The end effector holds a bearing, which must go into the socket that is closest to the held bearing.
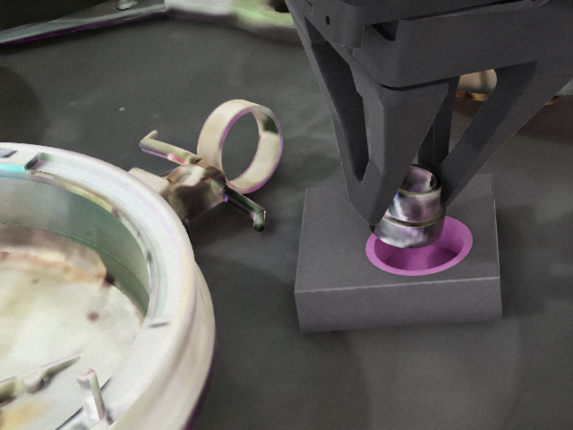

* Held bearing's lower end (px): [405, 226]
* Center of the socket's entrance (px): [418, 243]
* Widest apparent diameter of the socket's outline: 90 px
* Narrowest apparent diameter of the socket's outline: 52 px
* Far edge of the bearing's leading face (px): [403, 204]
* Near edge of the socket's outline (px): [422, 270]
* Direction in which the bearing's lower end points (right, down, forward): [-0.09, 0.81, 0.58]
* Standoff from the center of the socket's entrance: 6.2 mm
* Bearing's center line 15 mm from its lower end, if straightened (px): [400, 188]
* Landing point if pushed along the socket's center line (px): [407, 242]
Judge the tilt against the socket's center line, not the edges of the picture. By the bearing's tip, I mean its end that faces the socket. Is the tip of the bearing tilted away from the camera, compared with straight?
Yes
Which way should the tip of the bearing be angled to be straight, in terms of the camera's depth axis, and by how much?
Toward the camera, 2.3°
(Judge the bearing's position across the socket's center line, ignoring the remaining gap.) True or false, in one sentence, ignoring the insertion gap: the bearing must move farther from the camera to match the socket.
False, it must not move farther from the camera.
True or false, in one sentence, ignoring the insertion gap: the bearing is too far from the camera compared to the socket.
True, it is too far from the camera.
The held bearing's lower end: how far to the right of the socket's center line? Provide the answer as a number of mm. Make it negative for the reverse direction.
-3.7
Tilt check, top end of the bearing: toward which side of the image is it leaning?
Right
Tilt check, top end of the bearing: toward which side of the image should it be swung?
Left
